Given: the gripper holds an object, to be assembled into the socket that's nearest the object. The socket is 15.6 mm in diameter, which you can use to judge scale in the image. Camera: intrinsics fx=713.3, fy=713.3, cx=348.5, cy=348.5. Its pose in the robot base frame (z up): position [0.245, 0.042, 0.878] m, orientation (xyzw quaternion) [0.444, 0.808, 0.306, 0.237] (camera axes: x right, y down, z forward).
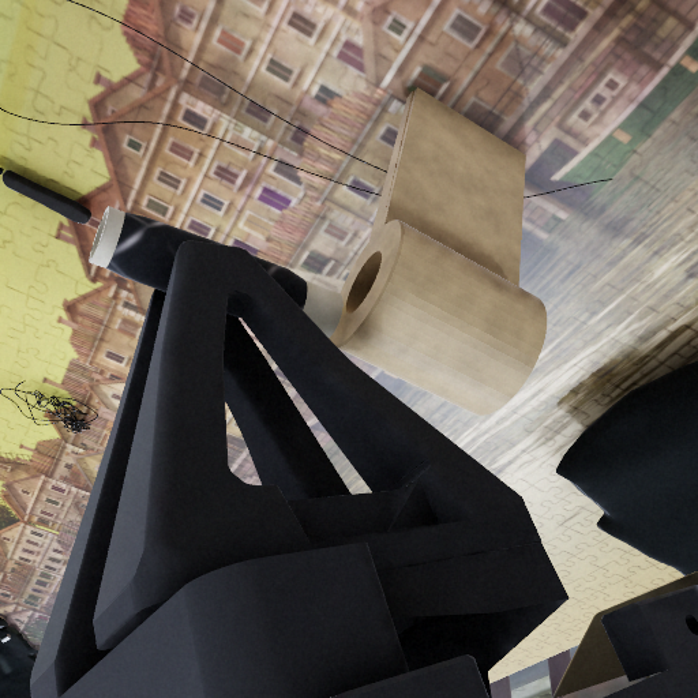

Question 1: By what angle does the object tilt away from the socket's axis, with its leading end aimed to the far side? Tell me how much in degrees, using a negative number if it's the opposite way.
10
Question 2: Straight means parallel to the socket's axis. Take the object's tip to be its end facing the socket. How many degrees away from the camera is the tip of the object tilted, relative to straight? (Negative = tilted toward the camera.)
10°
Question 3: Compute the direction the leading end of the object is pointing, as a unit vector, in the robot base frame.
[0.03, 0.98, -0.20]
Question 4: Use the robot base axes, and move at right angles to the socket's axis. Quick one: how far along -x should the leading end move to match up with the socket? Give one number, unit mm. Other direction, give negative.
9.2
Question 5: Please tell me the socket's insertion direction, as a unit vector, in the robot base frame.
[0.00, 1.00, 0.00]
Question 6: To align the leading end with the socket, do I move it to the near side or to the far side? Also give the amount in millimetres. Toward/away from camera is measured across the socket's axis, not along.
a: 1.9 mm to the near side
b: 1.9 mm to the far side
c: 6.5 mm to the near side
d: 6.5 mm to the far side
a
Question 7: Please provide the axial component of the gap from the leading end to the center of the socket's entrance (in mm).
2.9 mm
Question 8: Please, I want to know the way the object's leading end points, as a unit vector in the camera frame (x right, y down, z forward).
[0.85, 0.29, 0.44]
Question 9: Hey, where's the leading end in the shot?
(329, 316)
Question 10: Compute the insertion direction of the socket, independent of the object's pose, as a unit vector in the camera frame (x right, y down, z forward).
[0.86, 0.42, 0.28]
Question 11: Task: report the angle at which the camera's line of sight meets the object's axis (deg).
66°
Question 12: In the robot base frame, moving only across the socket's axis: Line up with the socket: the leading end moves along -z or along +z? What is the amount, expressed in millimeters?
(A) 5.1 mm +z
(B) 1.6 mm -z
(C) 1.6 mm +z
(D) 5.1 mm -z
D
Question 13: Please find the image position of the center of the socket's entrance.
(363, 282)
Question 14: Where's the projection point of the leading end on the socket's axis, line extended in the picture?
(352, 276)
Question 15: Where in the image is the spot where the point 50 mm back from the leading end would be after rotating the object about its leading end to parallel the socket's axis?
(119, 212)
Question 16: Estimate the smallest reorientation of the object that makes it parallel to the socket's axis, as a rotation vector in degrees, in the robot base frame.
[12, 0, 2]
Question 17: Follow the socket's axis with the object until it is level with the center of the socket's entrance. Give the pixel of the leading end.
(340, 322)
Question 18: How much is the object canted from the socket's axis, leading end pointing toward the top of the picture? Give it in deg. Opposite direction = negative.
6
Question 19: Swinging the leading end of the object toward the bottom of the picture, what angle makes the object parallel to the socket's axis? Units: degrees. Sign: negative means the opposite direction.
6
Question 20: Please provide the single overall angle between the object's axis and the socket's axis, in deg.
12°
